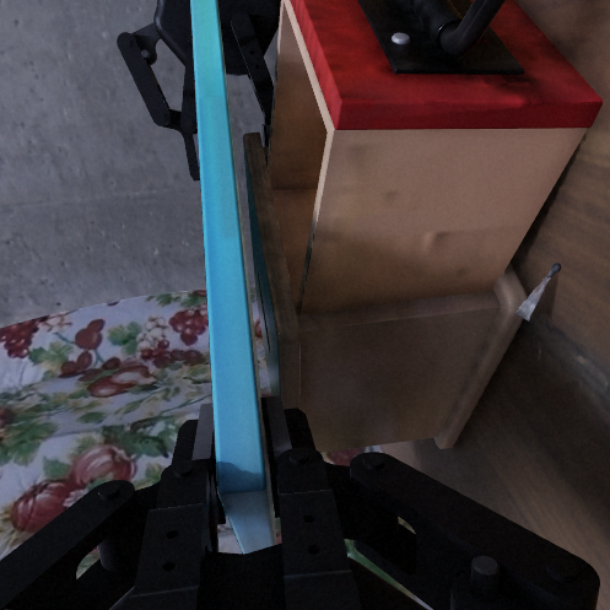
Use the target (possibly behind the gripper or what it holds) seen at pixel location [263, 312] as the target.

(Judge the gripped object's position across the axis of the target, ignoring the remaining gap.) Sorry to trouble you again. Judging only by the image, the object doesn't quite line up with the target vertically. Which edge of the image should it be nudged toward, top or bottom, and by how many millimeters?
Bottom, 9 mm
